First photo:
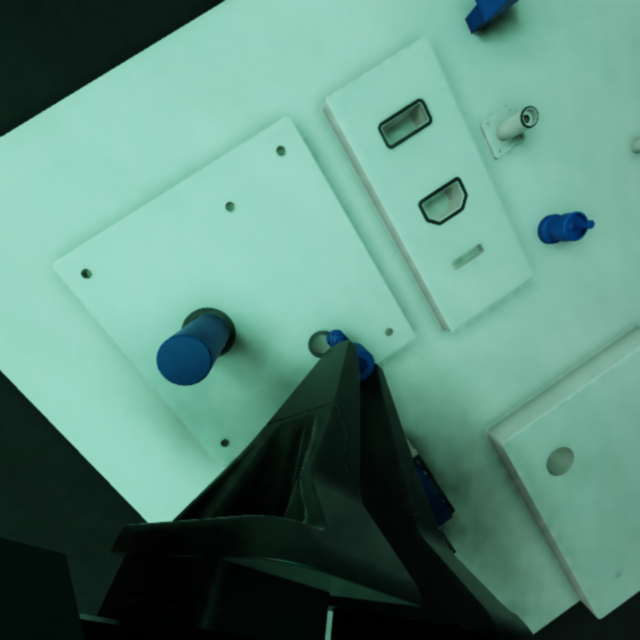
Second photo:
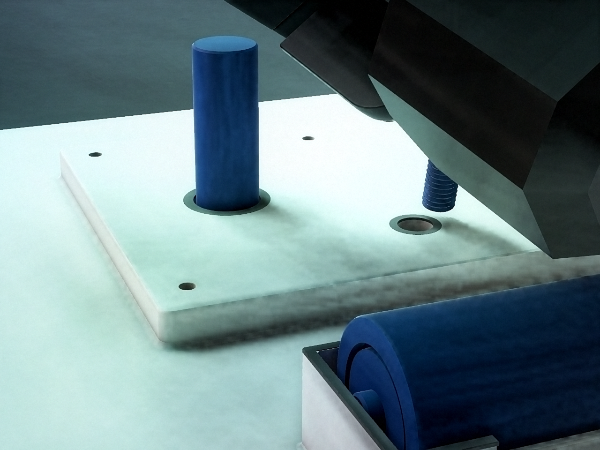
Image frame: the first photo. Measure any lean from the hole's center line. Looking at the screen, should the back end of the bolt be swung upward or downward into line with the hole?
upward
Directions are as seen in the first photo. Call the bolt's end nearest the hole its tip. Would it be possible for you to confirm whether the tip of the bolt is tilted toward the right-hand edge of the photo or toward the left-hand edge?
It is tilted toward the left-hand edge.
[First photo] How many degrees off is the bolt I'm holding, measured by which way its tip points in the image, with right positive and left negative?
-6.3°
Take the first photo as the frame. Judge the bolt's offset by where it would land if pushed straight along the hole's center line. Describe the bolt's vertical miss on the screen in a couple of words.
Too far up
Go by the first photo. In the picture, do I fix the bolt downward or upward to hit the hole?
Fix it downward in the picture.
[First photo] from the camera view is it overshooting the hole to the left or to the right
to the right
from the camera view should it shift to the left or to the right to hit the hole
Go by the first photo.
to the left
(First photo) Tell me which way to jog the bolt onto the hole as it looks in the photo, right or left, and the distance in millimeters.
Left, 5 millimeters
